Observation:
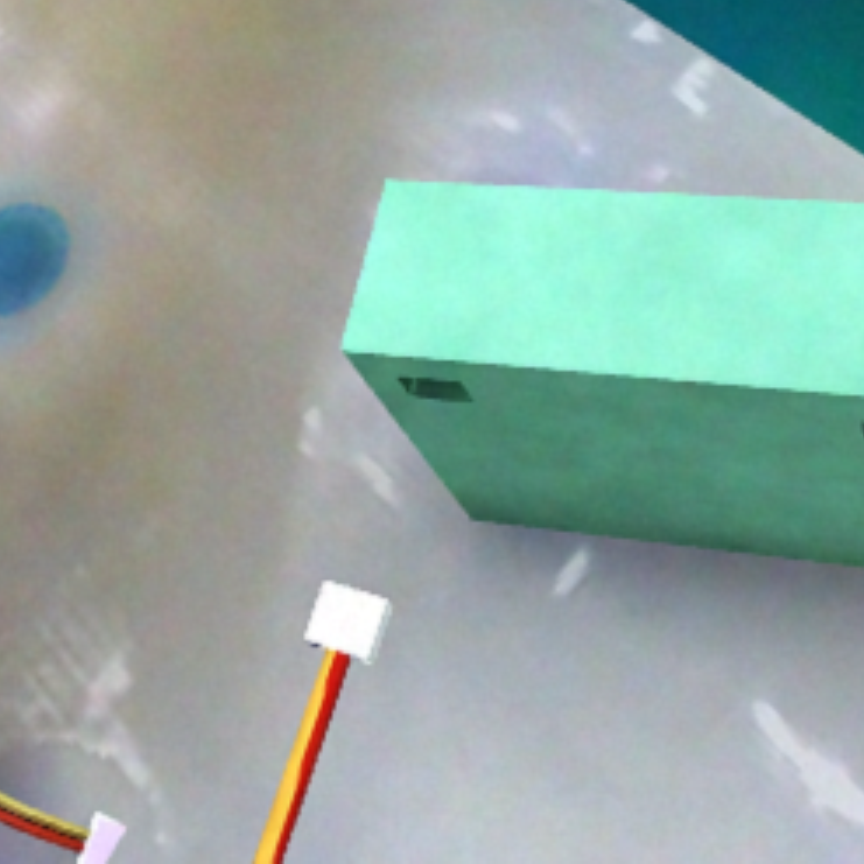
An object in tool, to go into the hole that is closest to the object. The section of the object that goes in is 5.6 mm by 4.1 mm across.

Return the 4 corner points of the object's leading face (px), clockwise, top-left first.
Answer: (325, 577), (388, 596), (394, 608), (333, 589)
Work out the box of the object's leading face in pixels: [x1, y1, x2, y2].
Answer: [325, 577, 394, 608]
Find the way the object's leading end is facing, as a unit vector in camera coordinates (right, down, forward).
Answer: [0.31, -0.81, 0.49]
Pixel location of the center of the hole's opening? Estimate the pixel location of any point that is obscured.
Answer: (435, 389)
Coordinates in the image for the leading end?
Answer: (360, 592)
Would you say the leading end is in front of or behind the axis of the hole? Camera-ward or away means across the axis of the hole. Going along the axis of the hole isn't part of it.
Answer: In front
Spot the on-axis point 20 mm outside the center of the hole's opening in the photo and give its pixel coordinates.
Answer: (384, 605)
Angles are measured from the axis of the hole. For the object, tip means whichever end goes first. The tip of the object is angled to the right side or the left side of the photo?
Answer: It is angled to the right side.
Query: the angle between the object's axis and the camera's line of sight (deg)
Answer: 77
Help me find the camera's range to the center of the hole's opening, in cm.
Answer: 15.2 cm
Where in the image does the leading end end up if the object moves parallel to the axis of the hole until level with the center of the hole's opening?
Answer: (413, 374)
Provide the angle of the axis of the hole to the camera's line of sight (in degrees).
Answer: 69
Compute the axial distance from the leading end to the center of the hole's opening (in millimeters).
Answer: 20.0
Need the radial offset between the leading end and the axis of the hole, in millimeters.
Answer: 3.4
